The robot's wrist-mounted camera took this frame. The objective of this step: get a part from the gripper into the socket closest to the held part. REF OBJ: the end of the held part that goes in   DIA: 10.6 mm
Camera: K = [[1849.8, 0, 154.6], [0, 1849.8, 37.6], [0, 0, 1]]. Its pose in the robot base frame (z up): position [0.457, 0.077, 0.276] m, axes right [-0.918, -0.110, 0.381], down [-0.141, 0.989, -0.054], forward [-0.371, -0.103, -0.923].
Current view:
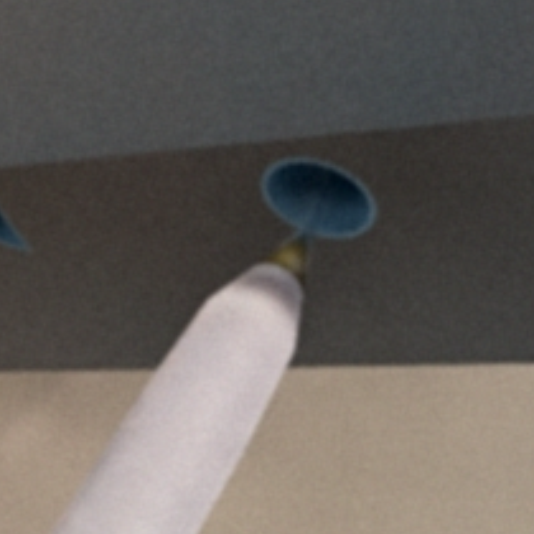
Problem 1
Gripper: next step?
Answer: Swing the part's back end 7° right and 11° away from the camera, pivoting on its leading end. Move the part 4.3 mm away from the camera. Then guide it straight in.
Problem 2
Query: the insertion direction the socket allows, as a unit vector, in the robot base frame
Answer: [-0.46, -0.78, -0.42]
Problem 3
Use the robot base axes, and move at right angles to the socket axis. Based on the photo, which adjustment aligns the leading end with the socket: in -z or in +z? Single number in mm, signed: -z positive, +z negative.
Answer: +3.6
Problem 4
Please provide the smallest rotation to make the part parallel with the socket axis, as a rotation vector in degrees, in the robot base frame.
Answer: [-8, -1, 10]
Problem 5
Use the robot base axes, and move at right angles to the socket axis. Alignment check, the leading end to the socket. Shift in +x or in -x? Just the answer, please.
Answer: -x
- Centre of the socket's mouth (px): (318, 198)
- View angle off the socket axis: 53°
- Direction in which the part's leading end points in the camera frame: [0.42, -0.50, 0.76]
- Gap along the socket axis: 7.5 mm
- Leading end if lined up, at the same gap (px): (297, 251)
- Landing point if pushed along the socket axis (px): (329, 177)
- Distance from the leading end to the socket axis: 4.3 mm
